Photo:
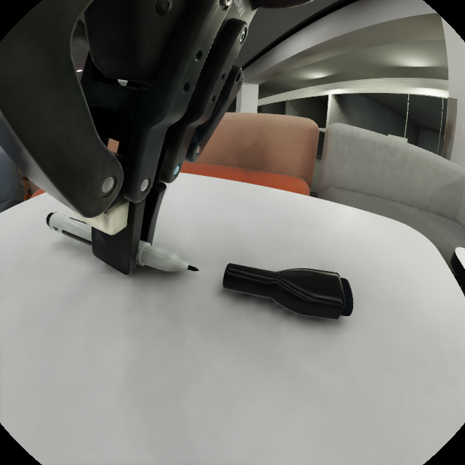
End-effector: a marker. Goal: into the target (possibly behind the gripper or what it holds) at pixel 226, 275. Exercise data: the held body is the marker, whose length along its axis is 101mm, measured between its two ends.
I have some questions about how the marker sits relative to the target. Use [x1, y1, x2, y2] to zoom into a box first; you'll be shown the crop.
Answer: [130, 190, 260, 320]
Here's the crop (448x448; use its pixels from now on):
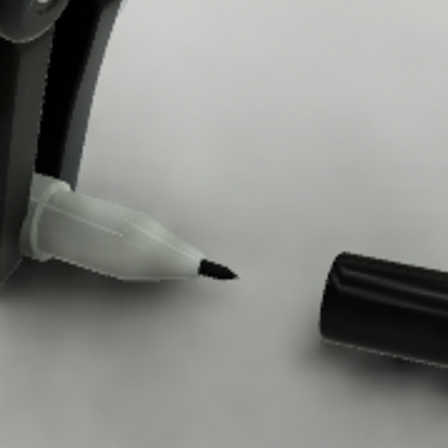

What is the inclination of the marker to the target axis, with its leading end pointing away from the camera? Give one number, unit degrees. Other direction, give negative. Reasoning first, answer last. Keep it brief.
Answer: Leading end at [240, 277]
20 mm back along its center line: [91, 233]
If it were straight, that would be at [98, 242]
The difference has a component of 10.0 px closer to the camera
At about 3.98 px/mm, that's 10.0 / 3.98 = 2.5 mm
Its back end leans asin(2.5 / 20) = 7° that way, so its leading end points farther from the camera
Final answer: 7

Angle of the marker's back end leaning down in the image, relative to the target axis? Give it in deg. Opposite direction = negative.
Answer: -2

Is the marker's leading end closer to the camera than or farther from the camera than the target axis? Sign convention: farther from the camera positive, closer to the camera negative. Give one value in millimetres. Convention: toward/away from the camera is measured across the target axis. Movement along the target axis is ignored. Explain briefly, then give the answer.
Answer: Leading end at [240, 277], target at [331, 295]
Gap along the axis ≈ 12.0 mm
Pushed straight in, it lands at [337, 299]
Its miss has a component of 5.8 px farther from the camera
Scale that way ≈ 1.73 px/mm
Offset = 5.8 / 1.73 = 3.4 mm
Final answer: 3.4
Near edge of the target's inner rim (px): [323, 293]
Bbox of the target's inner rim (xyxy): [320, 257, 342, 333]
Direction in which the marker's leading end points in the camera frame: [0.97, 0.23, -0.10]
